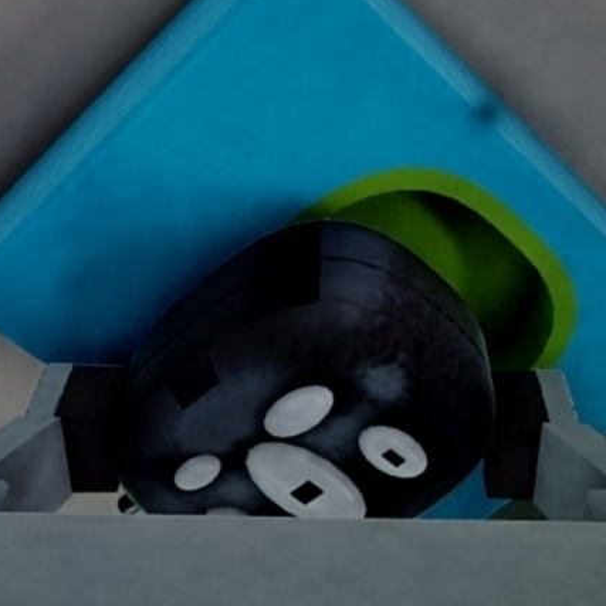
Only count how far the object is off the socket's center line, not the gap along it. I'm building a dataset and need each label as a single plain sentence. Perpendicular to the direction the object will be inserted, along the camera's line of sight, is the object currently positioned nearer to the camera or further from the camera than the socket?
It is positioned nearer to the camera.
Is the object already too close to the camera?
Yes
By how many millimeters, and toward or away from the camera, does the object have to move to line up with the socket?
2 mm away from the camera.
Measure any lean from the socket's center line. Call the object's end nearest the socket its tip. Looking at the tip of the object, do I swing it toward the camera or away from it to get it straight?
Away
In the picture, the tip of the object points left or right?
right
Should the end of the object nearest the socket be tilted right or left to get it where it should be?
left
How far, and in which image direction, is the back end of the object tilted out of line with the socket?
4° to the left
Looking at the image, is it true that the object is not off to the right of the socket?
Yes
